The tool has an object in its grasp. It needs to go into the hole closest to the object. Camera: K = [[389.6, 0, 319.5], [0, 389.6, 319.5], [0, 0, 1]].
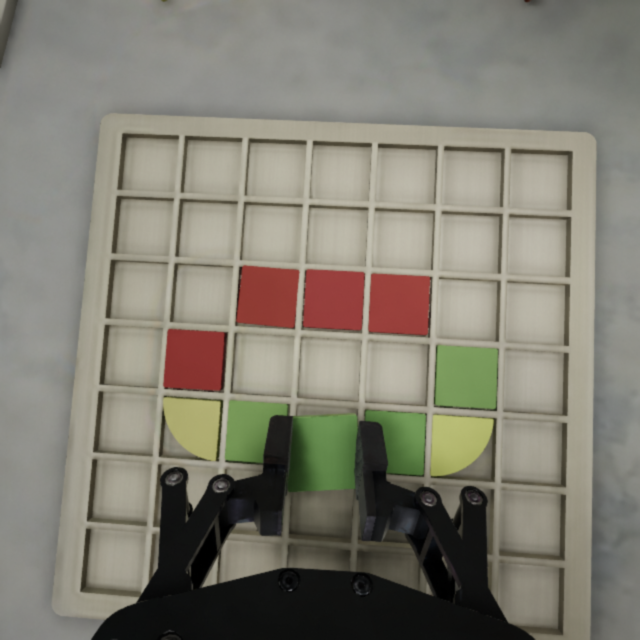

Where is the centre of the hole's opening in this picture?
[325, 438]
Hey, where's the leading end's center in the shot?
[322, 450]
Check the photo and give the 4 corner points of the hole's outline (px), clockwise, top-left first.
[296, 404], [358, 408], [355, 472], [292, 467]
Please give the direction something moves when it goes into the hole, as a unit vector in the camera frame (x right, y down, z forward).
[0.04, 0.06, 1.00]
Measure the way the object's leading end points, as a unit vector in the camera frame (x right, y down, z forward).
[-0.03, 0.07, 1.00]
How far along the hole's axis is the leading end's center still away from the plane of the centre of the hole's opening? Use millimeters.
Can't tell exactly from nearly end-on: probably 14 to 32 mm. A side view would help.
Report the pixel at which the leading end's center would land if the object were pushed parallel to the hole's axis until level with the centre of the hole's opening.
[324, 434]
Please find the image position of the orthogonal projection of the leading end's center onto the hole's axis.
[323, 454]
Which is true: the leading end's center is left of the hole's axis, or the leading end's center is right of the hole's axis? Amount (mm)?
Left, 0.6 mm
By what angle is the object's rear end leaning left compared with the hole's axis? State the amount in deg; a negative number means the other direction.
-4
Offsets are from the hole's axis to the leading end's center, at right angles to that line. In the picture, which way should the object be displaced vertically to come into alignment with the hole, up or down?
Down
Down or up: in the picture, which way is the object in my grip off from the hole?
up
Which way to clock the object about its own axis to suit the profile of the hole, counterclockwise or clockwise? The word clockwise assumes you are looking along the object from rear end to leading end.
Clockwise
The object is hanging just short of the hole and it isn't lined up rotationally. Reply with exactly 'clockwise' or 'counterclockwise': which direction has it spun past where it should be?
counterclockwise
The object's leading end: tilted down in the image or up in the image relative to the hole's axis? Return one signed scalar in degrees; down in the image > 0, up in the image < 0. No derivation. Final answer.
1
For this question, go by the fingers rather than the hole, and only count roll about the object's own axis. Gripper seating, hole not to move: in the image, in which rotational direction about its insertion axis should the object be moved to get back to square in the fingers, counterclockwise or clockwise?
Clockwise
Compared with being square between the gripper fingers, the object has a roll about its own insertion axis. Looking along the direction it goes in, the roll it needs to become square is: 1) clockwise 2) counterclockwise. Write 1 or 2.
1
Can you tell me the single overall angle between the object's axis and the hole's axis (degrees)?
4°
